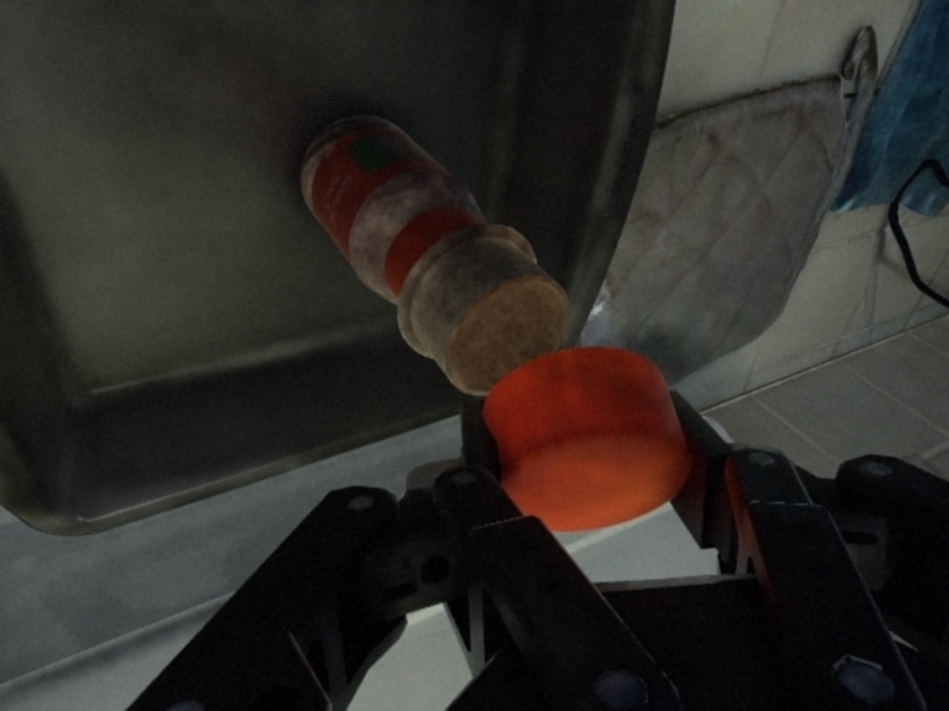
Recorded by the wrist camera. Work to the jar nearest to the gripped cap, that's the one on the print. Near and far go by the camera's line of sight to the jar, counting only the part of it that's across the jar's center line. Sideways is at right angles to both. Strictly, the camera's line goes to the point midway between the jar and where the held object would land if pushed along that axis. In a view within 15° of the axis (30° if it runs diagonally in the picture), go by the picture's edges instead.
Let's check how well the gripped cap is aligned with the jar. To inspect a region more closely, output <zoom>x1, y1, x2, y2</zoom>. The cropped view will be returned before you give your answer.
<zoom>350, 190, 740, 580</zoom>
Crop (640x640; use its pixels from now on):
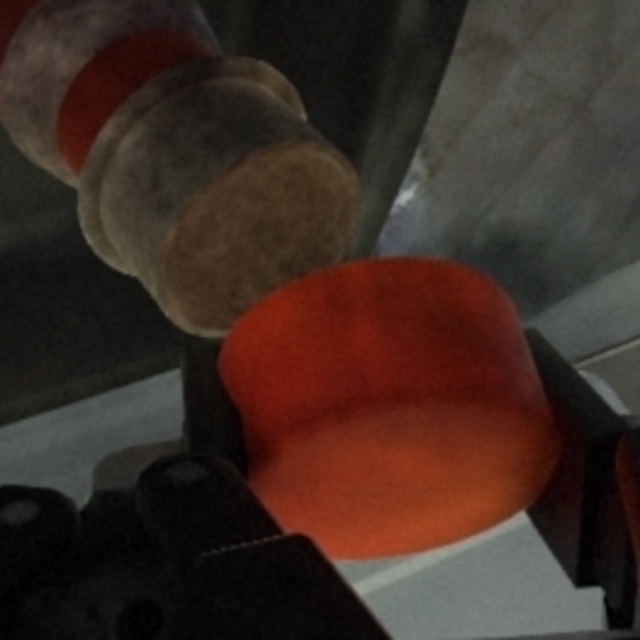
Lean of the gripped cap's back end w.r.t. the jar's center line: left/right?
Left
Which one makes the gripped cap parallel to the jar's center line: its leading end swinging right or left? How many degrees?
25° left
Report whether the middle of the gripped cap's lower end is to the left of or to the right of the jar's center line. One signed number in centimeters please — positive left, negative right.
0.0
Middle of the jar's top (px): (263, 245)
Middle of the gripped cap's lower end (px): (366, 352)
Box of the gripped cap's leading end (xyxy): [216, 255, 516, 431]
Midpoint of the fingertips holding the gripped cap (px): (357, 393)
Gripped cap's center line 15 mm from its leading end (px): (387, 441)
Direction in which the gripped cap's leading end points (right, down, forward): [-0.10, -0.77, 0.63]
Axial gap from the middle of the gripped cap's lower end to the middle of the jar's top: 2.8 cm
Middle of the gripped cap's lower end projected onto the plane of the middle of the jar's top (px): (264, 245)
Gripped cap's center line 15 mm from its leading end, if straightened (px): (431, 420)
